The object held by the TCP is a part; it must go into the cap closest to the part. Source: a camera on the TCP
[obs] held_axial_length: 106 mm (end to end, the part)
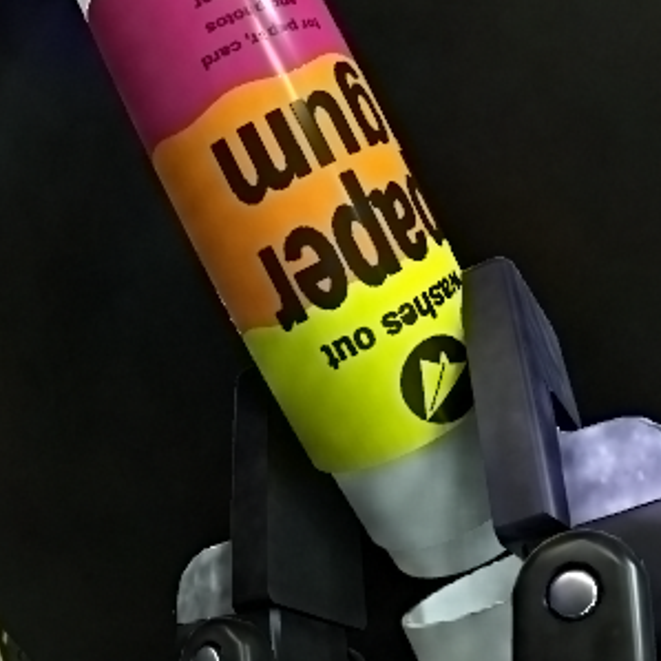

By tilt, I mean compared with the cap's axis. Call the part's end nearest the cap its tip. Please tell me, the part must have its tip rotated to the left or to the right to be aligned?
To the left.
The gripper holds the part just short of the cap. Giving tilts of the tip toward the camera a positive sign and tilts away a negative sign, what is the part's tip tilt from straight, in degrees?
-23°
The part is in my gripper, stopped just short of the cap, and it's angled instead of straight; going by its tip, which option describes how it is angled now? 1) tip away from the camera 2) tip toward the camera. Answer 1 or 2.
1
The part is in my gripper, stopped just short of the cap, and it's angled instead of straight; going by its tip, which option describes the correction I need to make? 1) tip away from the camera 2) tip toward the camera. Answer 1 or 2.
2
